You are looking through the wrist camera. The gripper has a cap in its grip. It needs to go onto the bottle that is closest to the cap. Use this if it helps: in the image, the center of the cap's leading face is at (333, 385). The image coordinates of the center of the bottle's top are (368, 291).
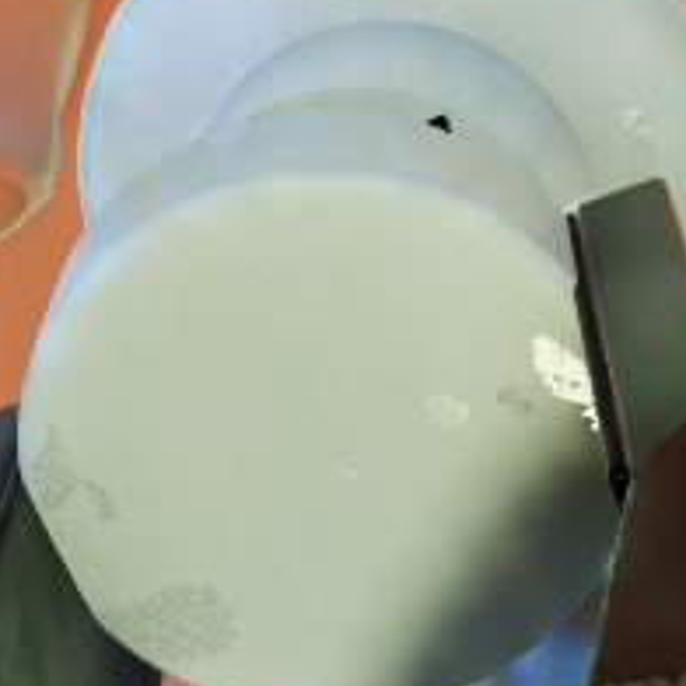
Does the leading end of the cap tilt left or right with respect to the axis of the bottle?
Left

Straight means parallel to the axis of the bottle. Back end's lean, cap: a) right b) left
a

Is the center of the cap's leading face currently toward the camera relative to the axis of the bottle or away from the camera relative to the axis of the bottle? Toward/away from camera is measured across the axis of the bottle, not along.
Away

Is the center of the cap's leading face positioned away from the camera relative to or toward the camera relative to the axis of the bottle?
Away

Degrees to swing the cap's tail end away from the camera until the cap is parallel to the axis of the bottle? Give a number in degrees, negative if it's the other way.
0

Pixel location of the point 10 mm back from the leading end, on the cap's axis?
(329, 455)

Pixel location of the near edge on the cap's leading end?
(427, 124)

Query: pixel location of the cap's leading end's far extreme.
(250, 618)

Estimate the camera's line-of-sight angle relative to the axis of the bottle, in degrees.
23°

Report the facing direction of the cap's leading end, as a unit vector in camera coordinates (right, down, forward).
[-0.02, -0.45, 0.89]

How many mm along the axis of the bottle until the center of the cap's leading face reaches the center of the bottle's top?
13.7 mm

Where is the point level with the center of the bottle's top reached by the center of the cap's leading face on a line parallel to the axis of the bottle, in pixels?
(360, 310)
